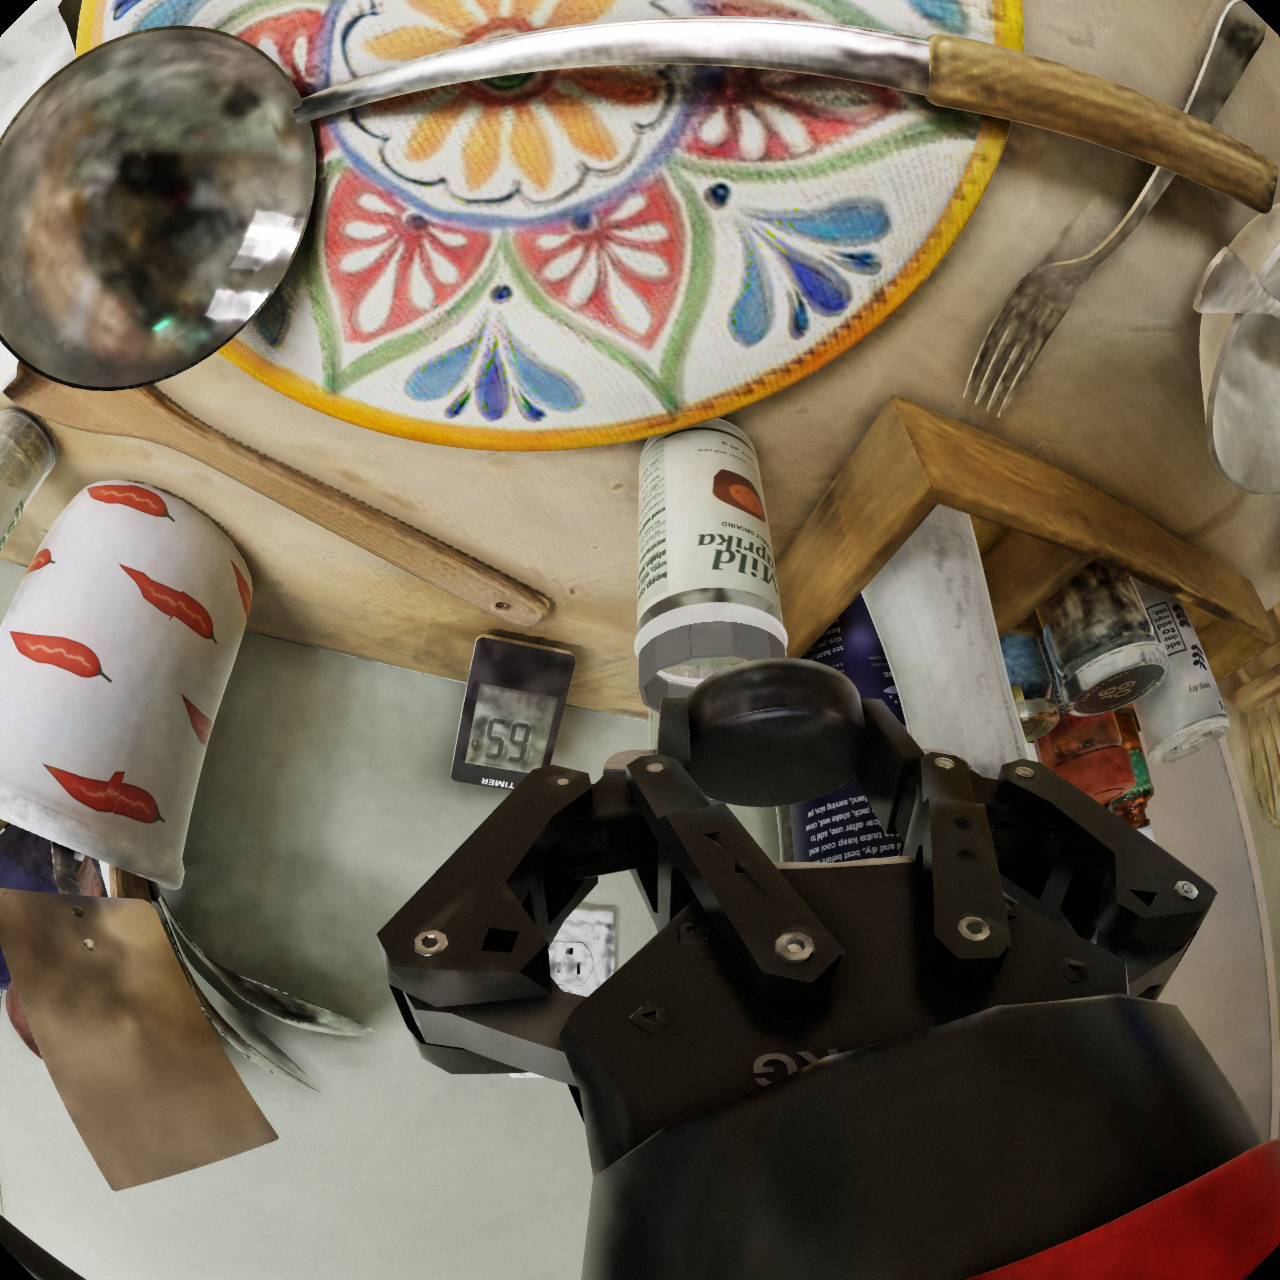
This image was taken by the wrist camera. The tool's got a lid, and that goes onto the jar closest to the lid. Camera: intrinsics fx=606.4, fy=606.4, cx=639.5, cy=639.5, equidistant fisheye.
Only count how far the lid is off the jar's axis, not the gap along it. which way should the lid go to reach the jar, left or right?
left
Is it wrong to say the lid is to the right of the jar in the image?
No
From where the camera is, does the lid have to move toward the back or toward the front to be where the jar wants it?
back
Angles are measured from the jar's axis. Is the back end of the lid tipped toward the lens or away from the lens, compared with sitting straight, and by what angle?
Toward the lens, 11°
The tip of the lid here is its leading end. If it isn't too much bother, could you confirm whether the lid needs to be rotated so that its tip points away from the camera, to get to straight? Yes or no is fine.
No
